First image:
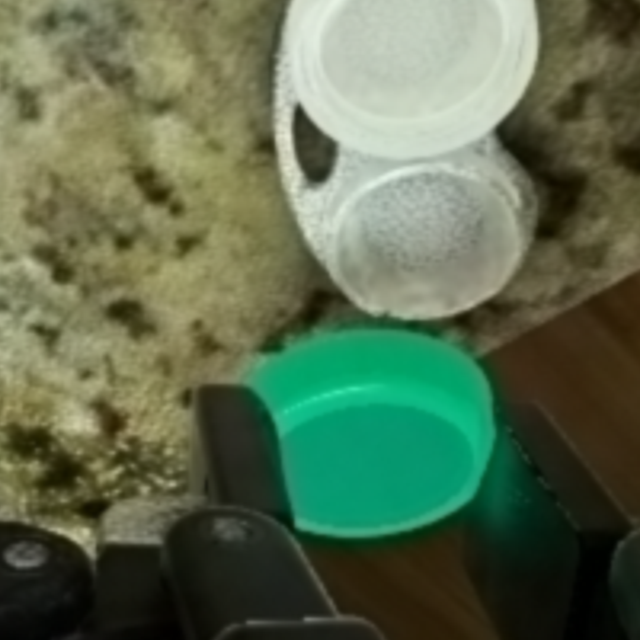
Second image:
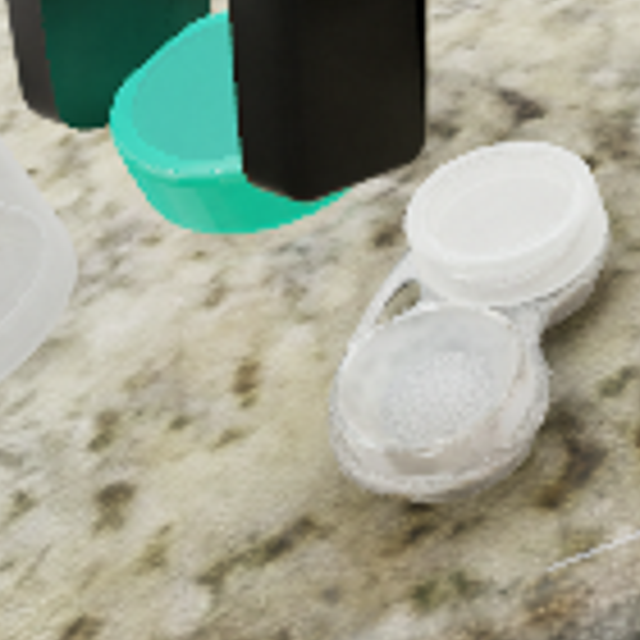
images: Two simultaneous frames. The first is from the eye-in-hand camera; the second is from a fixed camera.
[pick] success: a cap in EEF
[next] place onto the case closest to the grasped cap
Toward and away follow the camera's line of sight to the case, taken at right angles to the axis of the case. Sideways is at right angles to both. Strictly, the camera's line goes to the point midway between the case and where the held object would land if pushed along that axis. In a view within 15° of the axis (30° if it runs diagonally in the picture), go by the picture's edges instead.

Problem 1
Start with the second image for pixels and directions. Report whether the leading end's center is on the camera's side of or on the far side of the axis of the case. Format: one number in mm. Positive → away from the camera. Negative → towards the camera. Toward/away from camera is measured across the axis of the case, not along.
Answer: 9.4
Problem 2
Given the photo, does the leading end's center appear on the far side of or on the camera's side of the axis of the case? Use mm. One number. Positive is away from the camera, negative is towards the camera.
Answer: 9.4
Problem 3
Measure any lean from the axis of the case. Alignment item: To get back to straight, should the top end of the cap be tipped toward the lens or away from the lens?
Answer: The top end should be tipped 8° away from the lens.
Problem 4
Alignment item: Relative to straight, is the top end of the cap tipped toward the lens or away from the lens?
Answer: The top end is tipped 8° toward the lens.
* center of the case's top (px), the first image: (423, 247)
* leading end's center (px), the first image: (359, 413)
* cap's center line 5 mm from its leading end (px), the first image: (363, 445)
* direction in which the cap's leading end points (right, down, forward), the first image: [0.05, -0.75, 0.66]
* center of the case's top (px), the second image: (427, 371)
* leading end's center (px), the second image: (270, 136)
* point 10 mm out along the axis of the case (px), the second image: (404, 322)
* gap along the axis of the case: 37.1 mm
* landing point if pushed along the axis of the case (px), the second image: (374, 345)
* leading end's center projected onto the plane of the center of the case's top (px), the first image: (350, 232)
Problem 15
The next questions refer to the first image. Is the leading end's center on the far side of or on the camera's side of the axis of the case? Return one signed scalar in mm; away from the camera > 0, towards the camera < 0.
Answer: -3.8
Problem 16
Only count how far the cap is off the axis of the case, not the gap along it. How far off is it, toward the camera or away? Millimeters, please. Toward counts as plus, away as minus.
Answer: +3.8 mm
